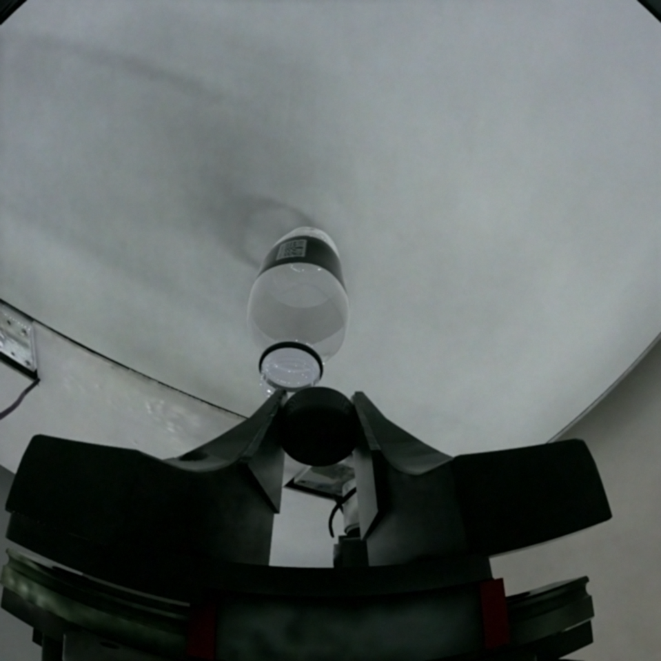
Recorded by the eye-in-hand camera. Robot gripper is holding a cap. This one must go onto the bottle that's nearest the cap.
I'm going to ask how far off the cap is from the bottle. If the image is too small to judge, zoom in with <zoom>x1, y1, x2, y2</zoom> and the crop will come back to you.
<zoom>230, 300, 410, 480</zoom>
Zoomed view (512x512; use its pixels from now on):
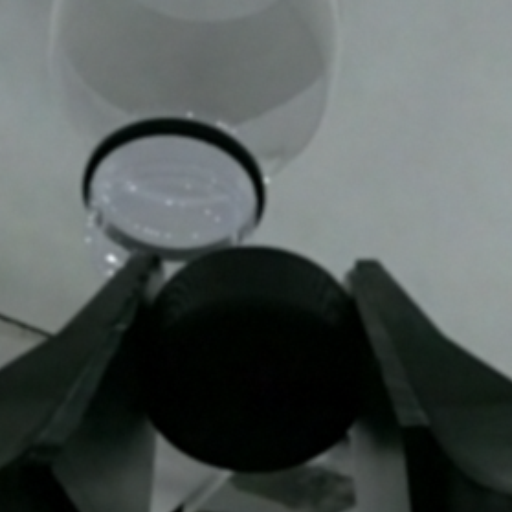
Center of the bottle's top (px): [166, 258]
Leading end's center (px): [253, 334]
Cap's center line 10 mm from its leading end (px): [252, 377]
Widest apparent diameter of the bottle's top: 158 px
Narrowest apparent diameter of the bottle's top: 109 px
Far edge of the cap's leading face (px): [245, 414]
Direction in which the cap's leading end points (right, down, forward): [-0.01, -0.36, 0.93]
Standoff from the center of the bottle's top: 17 mm
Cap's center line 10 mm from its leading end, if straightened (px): [252, 391]
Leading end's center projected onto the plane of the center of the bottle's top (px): [254, 251]
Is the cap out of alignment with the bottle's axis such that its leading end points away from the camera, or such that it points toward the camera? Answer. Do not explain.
Away
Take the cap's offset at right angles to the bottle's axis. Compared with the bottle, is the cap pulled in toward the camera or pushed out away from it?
Pulled in
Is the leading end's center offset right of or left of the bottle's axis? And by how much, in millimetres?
Right, 14 mm
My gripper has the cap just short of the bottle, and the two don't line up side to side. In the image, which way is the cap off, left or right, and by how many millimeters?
Right, 14 mm
